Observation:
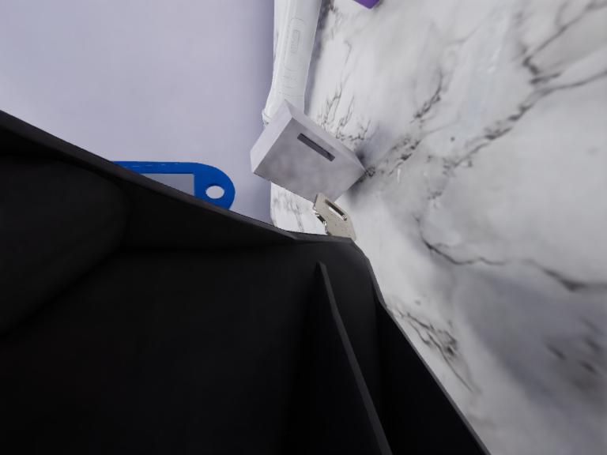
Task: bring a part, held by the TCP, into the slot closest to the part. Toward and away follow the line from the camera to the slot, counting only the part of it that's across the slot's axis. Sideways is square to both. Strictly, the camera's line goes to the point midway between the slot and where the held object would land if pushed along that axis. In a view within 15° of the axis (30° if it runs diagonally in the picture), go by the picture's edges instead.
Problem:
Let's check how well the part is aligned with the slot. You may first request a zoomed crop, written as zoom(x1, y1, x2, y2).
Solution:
zoom(240, 110, 410, 280)
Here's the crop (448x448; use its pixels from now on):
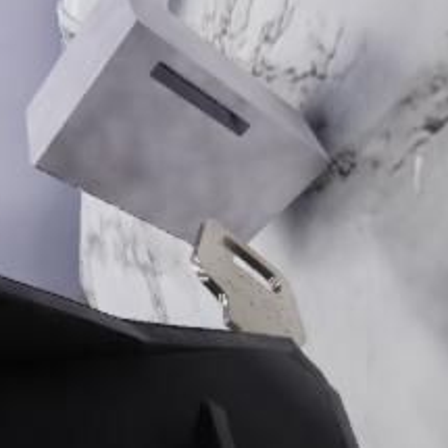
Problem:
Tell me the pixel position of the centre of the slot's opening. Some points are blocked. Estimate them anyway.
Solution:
[202, 101]
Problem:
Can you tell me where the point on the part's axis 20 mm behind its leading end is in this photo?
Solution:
[252, 316]
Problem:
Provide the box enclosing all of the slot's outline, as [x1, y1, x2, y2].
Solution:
[148, 60, 251, 137]
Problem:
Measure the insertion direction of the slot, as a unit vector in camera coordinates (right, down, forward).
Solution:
[-0.20, -0.73, 0.65]
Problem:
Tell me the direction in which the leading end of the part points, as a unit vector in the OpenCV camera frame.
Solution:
[0.06, -0.61, 0.79]
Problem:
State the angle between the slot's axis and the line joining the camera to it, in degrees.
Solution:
33 deg
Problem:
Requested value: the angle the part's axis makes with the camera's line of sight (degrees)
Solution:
32 deg
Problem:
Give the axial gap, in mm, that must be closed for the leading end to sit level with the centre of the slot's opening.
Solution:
33 mm
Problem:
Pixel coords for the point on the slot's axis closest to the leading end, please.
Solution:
[248, 199]
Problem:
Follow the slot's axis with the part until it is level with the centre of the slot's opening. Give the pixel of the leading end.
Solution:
[204, 150]
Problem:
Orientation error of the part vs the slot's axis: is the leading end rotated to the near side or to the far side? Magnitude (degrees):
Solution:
far side, 16 deg
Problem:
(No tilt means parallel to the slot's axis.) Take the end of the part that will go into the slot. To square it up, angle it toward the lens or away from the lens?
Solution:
Toward the lens
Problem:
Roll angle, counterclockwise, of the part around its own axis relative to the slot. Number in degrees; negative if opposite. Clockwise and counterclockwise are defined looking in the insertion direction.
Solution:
-2
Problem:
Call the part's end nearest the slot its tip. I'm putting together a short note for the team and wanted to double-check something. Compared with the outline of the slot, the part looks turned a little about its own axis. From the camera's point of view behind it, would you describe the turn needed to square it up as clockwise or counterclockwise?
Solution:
Counterclockwise
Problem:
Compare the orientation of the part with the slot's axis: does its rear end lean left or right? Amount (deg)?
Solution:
left, 9 deg
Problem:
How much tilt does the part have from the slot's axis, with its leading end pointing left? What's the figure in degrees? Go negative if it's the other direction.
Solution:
-9
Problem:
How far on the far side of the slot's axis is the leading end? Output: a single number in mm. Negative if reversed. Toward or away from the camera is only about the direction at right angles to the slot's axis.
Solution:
+11
